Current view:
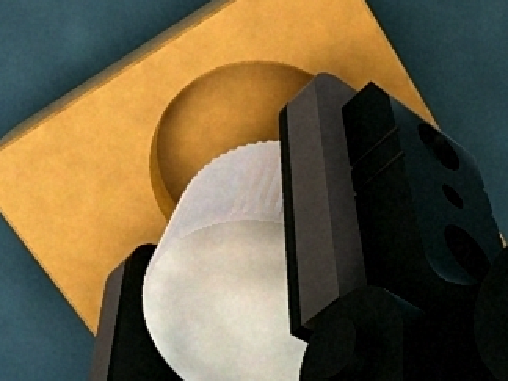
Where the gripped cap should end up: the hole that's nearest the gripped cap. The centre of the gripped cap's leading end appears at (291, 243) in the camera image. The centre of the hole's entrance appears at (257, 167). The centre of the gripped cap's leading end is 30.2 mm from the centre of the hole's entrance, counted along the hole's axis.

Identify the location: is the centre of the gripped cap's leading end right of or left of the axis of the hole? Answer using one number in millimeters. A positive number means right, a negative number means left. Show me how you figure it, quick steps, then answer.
Leading end at (291, 243), hole at (257, 167)
Gap along the axis ≈ 30.2 mm
Pushed straight in, it lands at (285, 178)
Its miss has a component of 28.1 px right
Scale that way ≈ 5.84 px/mm
Offset = 28.1 / 5.84 = 4.8 mm
Answer: 4.8
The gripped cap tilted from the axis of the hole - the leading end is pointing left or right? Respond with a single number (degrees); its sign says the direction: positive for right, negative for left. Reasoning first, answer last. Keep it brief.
Leading end at (291, 243)
10 mm back along its center line: (278, 288)
If it were straight, that would be at (294, 272)
The difference has a component of 16.3 px left
At about 7.86 px/mm, that's 16.3 / 7.86 = 2.1 mm
Its back end leans asin(2.1 / 10) = 12° that way, so its leading end points right
Answer: 12
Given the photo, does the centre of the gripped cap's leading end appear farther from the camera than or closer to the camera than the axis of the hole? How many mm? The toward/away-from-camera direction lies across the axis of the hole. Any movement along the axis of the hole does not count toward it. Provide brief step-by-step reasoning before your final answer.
Leading end at (291, 243), hole at (257, 167)
Gap along the axis ≈ 30.2 mm
Pushed straight in, it lands at (285, 178)
Its miss has a component of 11.3 px farther from the camera
Scale that way ≈ 5.58 px/mm
Offset = 11.3 / 5.58 = 2.0 mm
Answer: farther, 2.0 mm
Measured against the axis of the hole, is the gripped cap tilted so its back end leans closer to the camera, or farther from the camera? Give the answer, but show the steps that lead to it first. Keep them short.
Leading end at (291, 243)
10 mm back along its center line: (278, 288)
If it were straight, that would be at (294, 272)
The difference has a component of 16.7 px farther from the camera
At about 7.22 px/mm, that's 16.7 / 7.22 = 2.3 mm
Its back end leans asin(2.3 / 10) = 13° that way, so its leading end points closer to the camera
Answer: farther
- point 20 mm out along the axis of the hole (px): (256, 206)
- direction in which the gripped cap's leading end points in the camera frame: [0.19, -0.50, 0.84]
